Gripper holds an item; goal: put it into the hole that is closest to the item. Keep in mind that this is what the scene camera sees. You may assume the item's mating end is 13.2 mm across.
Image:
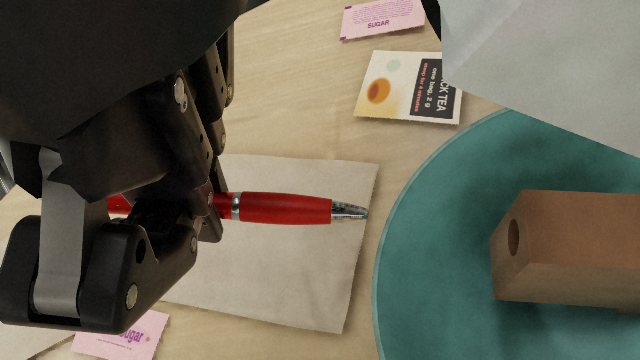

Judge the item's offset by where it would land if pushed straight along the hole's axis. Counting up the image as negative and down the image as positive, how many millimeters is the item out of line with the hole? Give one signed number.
-6.2 mm
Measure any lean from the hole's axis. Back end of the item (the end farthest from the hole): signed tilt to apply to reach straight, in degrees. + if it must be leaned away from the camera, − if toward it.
2°
